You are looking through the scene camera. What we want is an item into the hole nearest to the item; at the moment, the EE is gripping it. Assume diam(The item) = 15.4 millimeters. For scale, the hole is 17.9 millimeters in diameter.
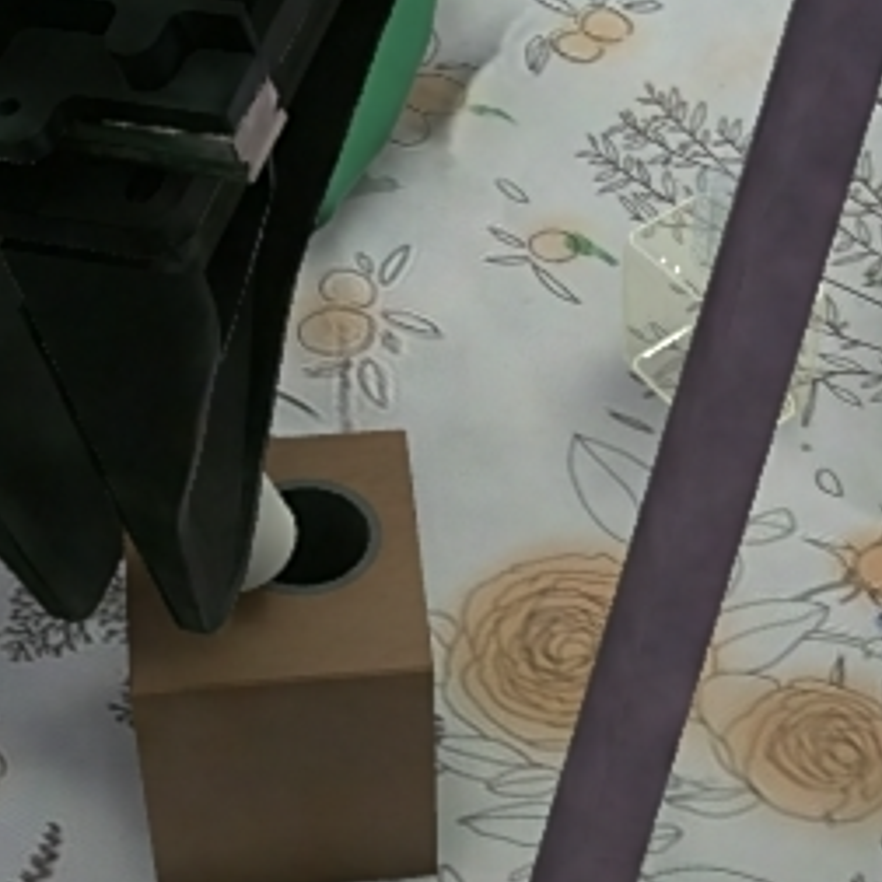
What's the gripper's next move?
Swing the item's tail end 17° right and 8° farther from the camera, pivoting on its bottom. Shift the item 8.3 mm right and 5.8 mm farther from the camera. Then slide it straight in.
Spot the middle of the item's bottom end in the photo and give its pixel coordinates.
(242, 545)
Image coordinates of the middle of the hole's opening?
(304, 536)
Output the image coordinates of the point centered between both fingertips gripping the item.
(184, 520)
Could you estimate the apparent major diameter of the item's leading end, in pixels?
115 px
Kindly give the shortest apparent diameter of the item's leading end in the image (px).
92 px
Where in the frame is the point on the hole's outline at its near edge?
(308, 586)
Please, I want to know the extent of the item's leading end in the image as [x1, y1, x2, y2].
[188, 495, 297, 595]
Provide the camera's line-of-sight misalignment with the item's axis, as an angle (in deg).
36°
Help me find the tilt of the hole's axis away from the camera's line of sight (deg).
40°
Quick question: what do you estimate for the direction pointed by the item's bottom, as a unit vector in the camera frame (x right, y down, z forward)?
[0.19, 0.47, 0.86]
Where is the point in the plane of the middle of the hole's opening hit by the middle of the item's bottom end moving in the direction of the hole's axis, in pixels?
(245, 573)
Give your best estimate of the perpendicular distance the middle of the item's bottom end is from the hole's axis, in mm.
10.2 mm
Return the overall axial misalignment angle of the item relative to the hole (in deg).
19°
